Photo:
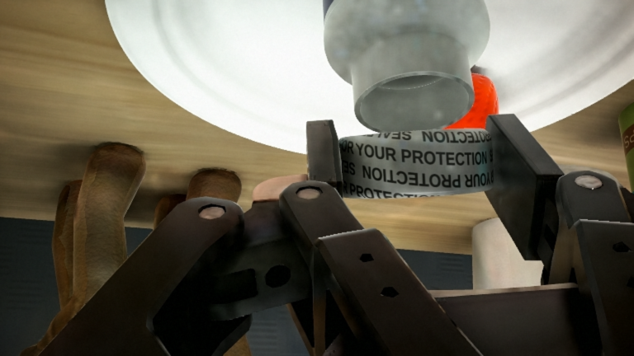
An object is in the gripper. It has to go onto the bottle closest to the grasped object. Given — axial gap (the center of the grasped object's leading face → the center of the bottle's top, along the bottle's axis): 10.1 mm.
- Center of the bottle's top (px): [414, 106]
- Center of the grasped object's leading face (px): [411, 133]
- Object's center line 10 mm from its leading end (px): [413, 172]
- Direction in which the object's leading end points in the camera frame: [-0.06, -1.00, -0.03]
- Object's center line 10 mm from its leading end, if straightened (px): [415, 168]
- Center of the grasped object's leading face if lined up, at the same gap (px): [417, 139]
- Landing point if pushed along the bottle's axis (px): [407, 100]
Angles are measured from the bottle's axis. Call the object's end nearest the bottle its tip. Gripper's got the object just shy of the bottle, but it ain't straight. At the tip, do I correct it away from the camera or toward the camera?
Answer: Away
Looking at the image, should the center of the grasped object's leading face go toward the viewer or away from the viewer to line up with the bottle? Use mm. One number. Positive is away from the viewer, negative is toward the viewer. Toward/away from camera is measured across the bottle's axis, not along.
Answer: 3.7
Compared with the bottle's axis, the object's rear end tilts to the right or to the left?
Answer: Left
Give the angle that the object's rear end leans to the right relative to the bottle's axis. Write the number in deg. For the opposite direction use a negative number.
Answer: -3
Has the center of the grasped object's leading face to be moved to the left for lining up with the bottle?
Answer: No
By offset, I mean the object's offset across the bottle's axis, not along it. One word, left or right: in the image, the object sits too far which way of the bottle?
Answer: left
